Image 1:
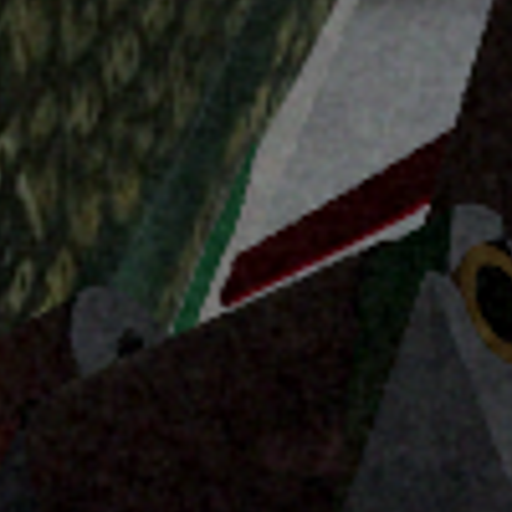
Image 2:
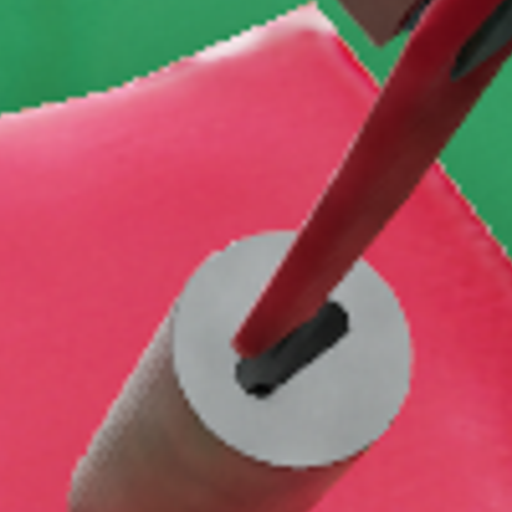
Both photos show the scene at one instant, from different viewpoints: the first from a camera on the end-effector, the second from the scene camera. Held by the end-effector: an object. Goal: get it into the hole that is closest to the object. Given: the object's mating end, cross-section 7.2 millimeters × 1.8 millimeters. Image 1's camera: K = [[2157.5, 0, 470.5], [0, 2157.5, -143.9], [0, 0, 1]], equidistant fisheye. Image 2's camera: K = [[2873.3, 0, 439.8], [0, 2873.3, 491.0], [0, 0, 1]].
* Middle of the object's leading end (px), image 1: [225, 285]
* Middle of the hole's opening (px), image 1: [127, 359]
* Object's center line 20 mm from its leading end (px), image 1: [402, 186]
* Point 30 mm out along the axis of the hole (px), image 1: [388, 218]
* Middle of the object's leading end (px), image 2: [270, 329]
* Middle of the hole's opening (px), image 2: [293, 348]
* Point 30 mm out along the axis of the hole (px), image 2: [426, 174]
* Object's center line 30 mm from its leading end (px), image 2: [406, 140]
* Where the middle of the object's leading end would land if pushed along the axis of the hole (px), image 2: [233, 382]
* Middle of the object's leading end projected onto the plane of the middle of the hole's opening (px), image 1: [140, 331]

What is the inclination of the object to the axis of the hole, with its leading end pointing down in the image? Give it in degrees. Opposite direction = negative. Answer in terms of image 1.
0

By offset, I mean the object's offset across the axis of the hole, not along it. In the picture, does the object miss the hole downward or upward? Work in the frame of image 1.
It misses upward in the picture.

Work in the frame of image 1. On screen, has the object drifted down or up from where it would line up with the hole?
Up

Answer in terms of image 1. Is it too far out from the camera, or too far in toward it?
Too far out from the camera, 4 mm.

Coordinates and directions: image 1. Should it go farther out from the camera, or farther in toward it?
Farther in toward the camera, 4 mm.
